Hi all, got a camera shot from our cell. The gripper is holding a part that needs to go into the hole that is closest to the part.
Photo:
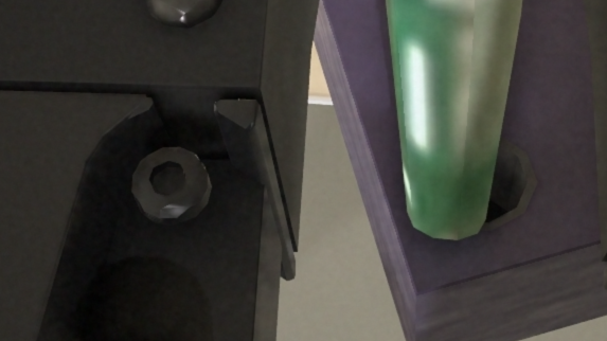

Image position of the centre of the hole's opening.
[474, 180]
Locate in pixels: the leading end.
[446, 219]
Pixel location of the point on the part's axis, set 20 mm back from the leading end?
[449, 89]
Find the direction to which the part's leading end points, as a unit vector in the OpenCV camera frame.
[0.05, 0.76, 0.65]
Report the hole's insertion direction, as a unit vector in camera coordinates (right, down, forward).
[0.06, 0.43, 0.90]
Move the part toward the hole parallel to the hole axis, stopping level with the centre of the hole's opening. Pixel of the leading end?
[446, 226]
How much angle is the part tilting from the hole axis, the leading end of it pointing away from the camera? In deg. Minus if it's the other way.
-24
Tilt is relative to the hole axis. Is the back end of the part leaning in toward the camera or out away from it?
away
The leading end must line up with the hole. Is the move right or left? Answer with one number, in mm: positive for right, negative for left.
2.8
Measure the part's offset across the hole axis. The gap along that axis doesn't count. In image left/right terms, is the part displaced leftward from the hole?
Yes
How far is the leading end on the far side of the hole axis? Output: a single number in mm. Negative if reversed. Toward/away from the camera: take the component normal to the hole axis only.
-6.3
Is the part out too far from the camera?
No
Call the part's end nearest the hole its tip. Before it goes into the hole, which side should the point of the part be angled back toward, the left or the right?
It should be angled back toward the left.
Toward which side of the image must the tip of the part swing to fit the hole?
Left
